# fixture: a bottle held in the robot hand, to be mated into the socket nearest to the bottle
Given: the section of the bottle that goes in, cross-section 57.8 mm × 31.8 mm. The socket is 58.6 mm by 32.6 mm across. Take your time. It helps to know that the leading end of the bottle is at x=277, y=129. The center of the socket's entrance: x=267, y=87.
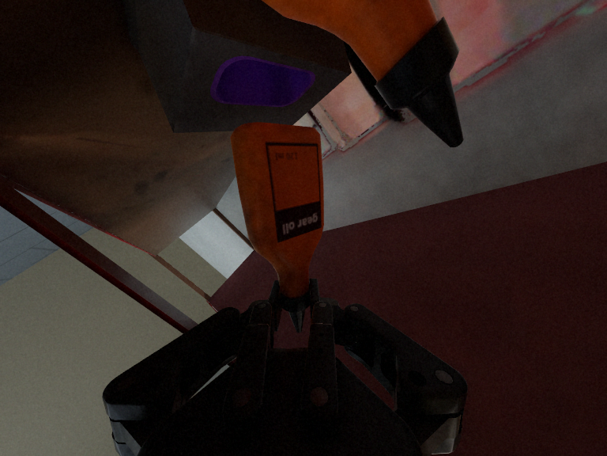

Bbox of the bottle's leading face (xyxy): [233, 121, 317, 135]
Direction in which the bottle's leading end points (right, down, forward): [-0.08, -0.95, -0.30]
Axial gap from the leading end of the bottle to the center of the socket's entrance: 23.2 mm
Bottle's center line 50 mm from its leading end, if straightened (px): x=303, y=205
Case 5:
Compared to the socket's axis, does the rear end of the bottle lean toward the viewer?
No
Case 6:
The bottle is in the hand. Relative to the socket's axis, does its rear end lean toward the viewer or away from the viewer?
Away
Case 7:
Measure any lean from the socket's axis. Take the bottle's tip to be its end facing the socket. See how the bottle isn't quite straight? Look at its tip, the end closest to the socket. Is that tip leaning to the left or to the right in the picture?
Right
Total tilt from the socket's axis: 17°
